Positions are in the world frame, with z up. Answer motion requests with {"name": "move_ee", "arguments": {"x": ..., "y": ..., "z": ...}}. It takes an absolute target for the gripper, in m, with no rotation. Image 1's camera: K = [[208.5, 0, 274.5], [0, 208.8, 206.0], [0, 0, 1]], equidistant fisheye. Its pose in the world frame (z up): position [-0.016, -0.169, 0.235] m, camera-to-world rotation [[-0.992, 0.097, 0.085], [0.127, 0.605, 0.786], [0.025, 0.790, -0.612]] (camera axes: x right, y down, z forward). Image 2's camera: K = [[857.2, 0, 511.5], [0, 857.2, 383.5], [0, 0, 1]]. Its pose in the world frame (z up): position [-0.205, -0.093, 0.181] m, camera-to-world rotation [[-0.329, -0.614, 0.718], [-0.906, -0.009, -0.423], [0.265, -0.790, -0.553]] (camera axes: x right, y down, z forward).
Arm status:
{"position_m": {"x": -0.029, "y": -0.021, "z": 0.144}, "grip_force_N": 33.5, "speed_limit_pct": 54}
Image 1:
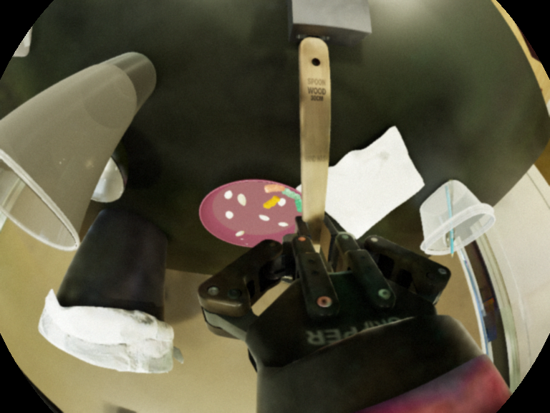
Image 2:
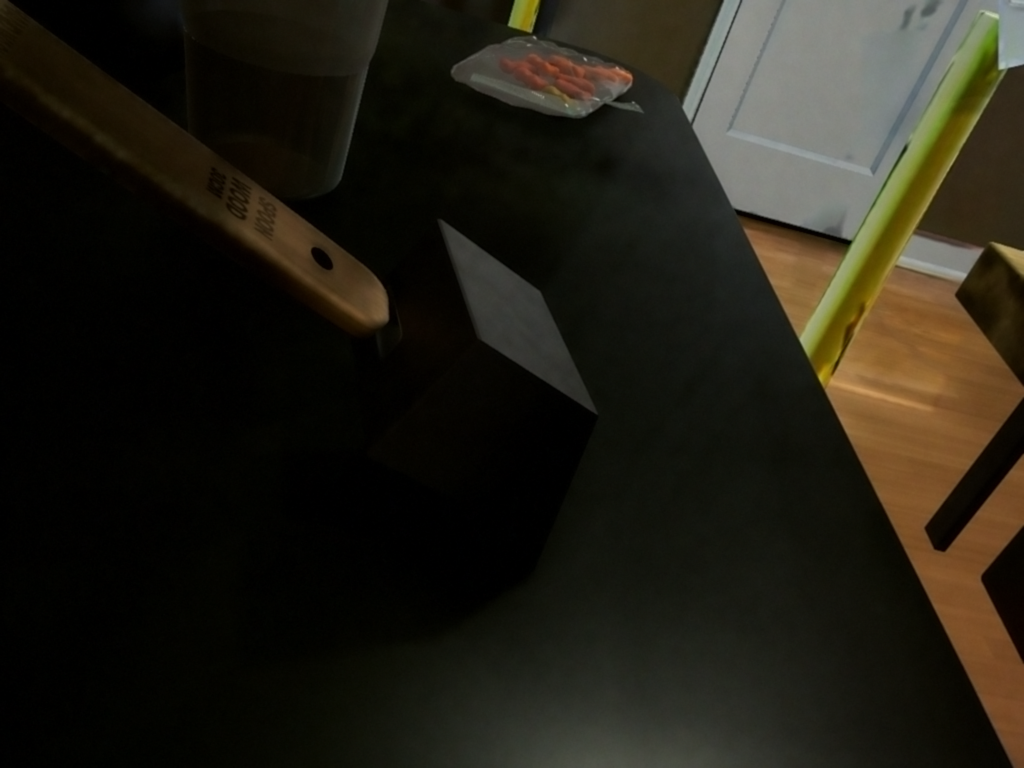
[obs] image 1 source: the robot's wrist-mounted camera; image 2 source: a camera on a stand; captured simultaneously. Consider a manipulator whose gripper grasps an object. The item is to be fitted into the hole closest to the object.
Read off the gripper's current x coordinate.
-0.029

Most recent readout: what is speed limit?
54%
